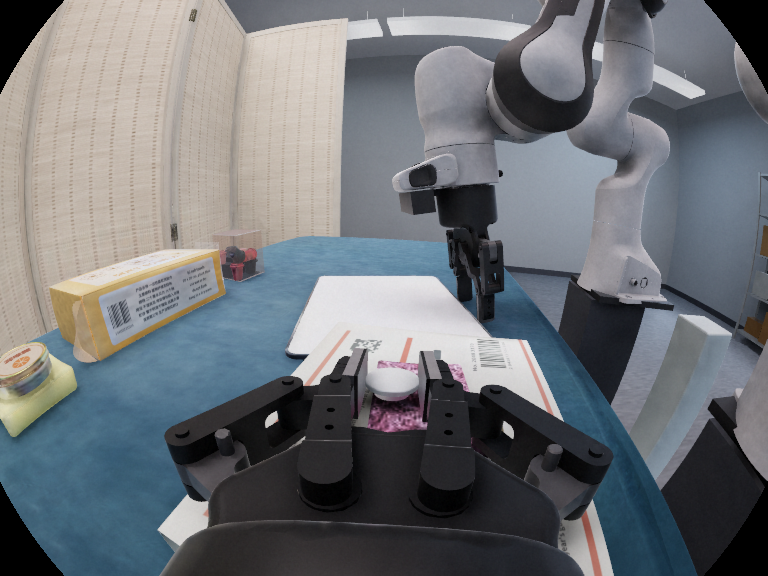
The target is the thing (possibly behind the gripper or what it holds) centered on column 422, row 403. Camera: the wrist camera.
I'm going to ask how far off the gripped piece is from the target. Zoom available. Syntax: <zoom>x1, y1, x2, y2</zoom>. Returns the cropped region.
<zoom>210, 216, 570, 576</zoom>
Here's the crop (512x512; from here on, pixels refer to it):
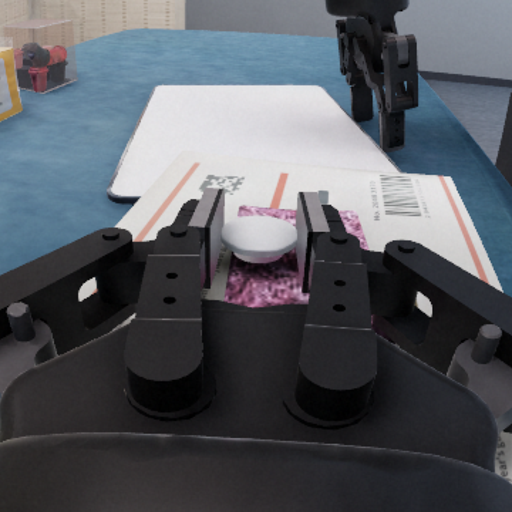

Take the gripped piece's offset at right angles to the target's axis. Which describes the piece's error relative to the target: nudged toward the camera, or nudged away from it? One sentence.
It's nudged away from the camera.

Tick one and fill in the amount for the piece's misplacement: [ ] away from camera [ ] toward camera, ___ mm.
Away from camera, 3.7 mm

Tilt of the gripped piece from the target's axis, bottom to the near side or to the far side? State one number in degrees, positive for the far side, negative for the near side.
-8

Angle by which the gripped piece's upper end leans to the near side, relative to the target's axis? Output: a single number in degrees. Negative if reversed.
-8

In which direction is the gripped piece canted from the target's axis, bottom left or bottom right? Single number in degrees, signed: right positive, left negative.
+1

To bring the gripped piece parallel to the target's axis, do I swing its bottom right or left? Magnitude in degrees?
1° left

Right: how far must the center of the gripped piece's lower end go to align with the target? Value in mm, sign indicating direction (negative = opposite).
+17.1

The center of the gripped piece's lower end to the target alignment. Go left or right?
Right
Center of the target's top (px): (302, 266)
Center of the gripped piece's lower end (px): (258, 250)
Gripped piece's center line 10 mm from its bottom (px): (259, 227)
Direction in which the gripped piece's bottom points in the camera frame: [-0.03, 0.99, 0.16]
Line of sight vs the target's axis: 51°
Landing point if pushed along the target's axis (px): (258, 257)
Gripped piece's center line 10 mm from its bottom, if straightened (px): (259, 229)
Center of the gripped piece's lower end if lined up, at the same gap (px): (303, 259)
